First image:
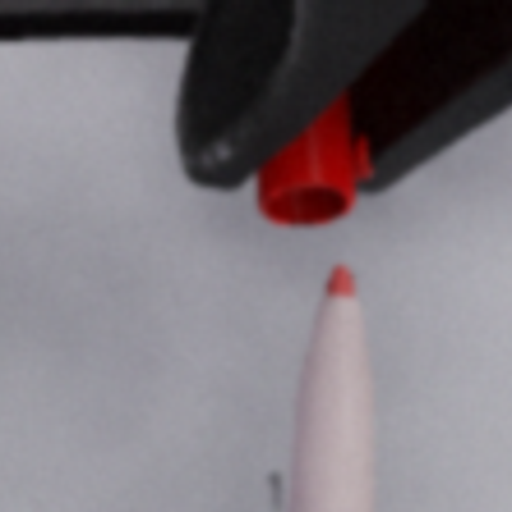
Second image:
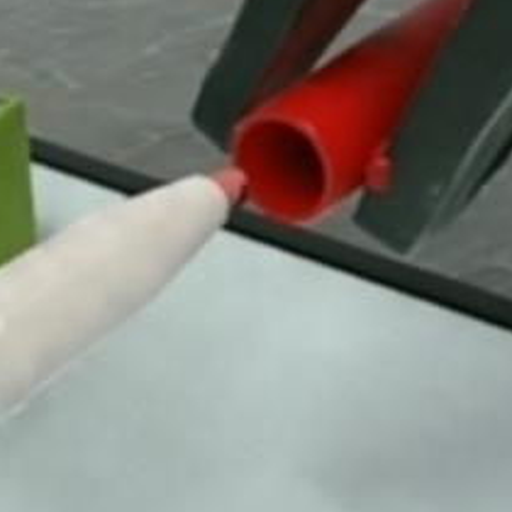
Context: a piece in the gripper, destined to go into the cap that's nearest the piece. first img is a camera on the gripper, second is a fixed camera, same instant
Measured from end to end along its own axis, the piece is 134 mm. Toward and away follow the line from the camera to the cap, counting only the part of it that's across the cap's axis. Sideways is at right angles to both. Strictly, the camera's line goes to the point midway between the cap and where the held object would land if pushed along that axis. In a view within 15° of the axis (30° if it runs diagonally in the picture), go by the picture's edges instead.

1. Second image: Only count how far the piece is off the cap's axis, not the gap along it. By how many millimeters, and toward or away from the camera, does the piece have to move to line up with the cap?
5 mm away from the camera.

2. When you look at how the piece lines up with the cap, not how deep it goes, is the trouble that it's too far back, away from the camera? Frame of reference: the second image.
No

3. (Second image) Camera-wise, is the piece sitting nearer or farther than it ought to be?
nearer

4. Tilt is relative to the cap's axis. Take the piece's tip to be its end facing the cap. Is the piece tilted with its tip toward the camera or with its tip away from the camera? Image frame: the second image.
It's tilted 7° with its tip toward the camera.

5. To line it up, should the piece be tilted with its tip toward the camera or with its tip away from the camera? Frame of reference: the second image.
Tilt it 7° with its tip away from the camera.

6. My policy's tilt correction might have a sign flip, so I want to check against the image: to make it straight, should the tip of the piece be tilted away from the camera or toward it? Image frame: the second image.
The tip should be tilted away from the camera.

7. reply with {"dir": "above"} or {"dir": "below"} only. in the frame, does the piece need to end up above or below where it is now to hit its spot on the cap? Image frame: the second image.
{"dir": "below"}
